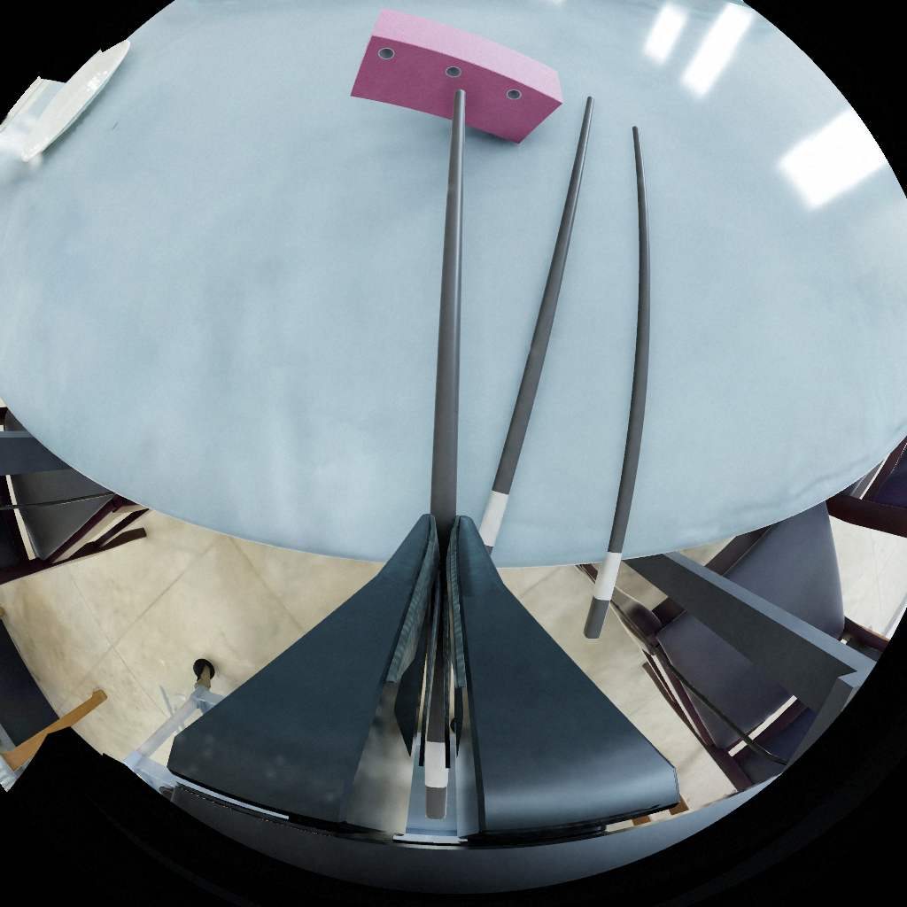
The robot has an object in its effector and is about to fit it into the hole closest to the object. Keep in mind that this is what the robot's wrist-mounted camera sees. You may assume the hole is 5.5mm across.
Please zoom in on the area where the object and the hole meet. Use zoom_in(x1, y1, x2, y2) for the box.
zoom_in(410, 30, 510, 130)
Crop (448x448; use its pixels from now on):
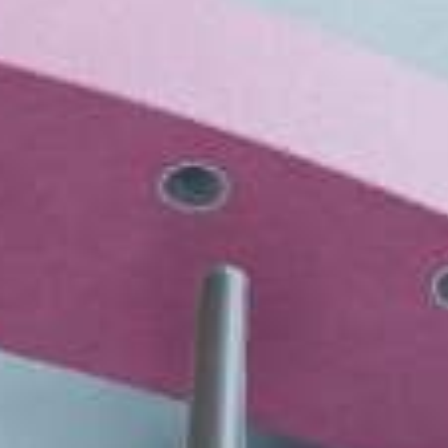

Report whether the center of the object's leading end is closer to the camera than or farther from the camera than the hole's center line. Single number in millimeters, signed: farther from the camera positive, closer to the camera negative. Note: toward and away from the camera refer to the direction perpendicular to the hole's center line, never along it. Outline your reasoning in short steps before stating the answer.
Leading end at [222, 276], hole at [194, 187]
Gap along the axis ≈ 11.9 mm
Pushed straight in, it lands at [225, 208]
Its miss has a component of 19.8 px farther from the camera
Scale that way ≈ 7.48 px/mm
Offset = 19.8 / 7.48 = 2.6 mm
=> +2.6

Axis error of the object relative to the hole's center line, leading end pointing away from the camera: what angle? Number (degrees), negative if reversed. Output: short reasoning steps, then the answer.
If it were straight, the object would be seen about 39° from end-on
It's seen about 34° from end-on
Its tail end leans 39 - 34 = 5° closer to the camera, so its leading end points farther from the camera
=> +5

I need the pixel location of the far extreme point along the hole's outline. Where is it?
[193, 208]

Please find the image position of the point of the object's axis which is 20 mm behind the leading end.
[216, 397]

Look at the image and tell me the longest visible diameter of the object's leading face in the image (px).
50 px

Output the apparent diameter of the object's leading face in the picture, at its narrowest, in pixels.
35 px

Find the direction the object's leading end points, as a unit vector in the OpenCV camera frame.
[0.03, -1.00, 0.03]
